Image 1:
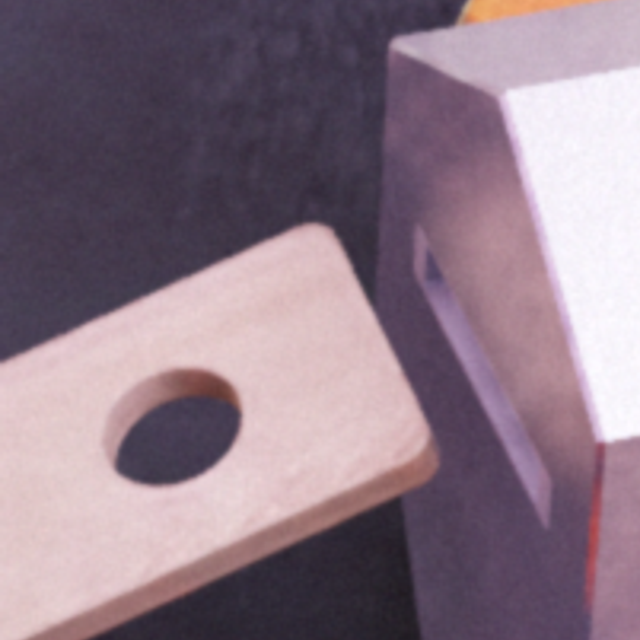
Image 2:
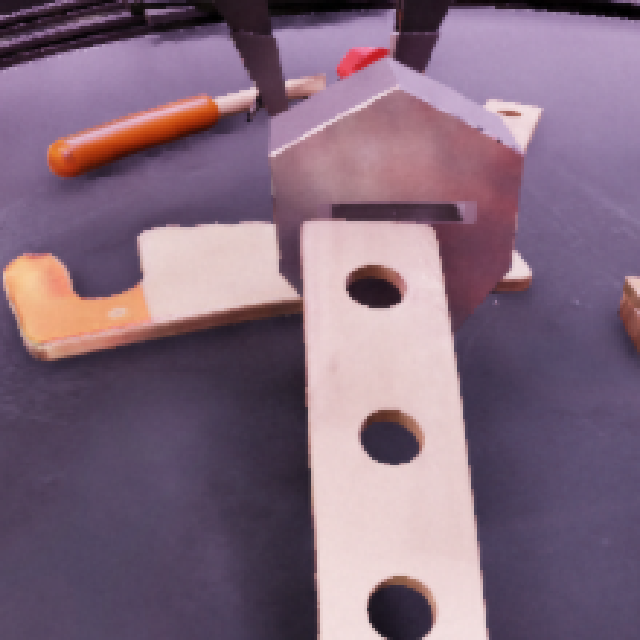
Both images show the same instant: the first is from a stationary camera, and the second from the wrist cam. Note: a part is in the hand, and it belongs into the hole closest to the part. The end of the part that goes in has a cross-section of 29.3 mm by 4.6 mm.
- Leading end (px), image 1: (387, 341)
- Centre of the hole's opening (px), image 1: (481, 374)
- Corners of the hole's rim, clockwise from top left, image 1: (426, 243), (540, 463), (536, 507), (424, 288)
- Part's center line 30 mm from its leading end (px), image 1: (74, 487)
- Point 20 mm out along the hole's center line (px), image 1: (261, 417)
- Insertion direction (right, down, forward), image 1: [0.92, -0.18, 0.34]
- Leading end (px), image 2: (367, 227)
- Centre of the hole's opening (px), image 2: (397, 212)
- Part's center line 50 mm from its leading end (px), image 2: (385, 408)
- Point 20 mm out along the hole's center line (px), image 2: (407, 250)
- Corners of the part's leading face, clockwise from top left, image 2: (302, 219), (433, 223), (429, 236), (301, 233)
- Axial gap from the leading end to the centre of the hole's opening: 6 mm
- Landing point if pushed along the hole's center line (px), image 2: (365, 216)
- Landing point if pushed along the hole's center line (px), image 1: (453, 328)
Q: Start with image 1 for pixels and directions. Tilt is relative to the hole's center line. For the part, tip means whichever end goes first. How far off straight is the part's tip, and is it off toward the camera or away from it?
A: 14°, toward the camera
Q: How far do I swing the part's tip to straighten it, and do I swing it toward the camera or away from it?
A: 14°, away from the camera
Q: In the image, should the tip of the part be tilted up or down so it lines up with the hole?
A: down
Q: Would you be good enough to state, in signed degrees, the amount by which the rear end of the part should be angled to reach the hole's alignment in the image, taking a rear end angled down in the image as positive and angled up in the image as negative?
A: -14°
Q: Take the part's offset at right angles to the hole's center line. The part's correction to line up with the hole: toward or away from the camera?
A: Toward
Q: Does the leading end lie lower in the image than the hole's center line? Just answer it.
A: No
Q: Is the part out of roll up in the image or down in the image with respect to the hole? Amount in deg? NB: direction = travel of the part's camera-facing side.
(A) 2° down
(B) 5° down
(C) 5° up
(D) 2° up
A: B
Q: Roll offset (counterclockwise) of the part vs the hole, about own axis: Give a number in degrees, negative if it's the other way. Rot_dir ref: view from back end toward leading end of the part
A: -5
